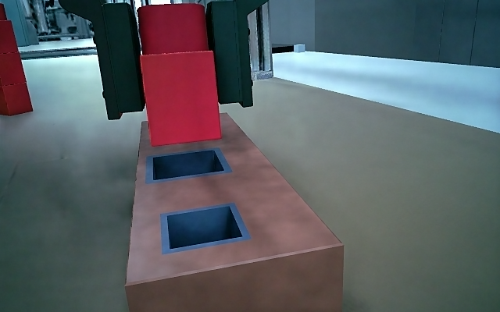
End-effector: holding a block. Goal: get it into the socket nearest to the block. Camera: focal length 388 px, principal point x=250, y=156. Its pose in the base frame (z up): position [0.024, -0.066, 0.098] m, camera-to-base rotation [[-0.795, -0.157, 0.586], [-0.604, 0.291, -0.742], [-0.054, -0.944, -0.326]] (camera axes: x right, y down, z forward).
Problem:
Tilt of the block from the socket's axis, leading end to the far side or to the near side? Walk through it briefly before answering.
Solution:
If it were straight, the block would be seen about 74° from end-on
It's seen about 82° from end-on
Its back end leans 82 - 74 = 8° to the far side, so its leading end points to the near side
So: Near side
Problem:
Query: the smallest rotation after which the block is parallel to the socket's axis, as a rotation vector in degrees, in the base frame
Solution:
[-5, -6, 0]
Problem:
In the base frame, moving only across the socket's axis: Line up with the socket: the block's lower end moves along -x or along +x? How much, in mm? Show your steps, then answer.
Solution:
Move right ≈ -0.7 mm, along [-0.67, -0.74, 0.00]
Move to the far side ≈ 0.5 mm, along [0.74, -0.67, 0.00]
x: -0.7 × -0.67 + 0.5 × 0.74 = 0.8 mm
So: +x, 0.8 mm
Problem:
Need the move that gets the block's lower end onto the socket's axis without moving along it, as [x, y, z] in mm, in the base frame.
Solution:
[0.8, 0.3, 0.0]
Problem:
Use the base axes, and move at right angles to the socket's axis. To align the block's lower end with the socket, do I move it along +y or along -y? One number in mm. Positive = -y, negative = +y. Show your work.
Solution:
Move right ≈ -0.7 mm, along [-0.67, -0.74, 0.00]
Move to the far side ≈ 0.5 mm, along [0.74, -0.67, 0.00]
y: -0.7 × -0.74 + 0.5 × -0.67 = 0.2 mm
So: -0.2
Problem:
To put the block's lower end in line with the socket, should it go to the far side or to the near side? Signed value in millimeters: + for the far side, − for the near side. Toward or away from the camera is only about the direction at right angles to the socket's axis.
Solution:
0.5
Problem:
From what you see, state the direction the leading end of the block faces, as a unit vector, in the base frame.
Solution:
[-0.10, 0.09, -0.99]
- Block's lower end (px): x=185, y=138
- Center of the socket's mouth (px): x=186, y=163
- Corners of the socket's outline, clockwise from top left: x=152, y=157, x=213, y=149, x=224, y=170, x=153, y=180
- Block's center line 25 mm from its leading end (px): x=179, y=85
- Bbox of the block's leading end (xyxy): [151, 131, 222, 146]
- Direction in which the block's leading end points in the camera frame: [0.08, 0.98, 0.19]
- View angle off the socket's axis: 71°
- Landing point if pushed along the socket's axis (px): x=188, y=163
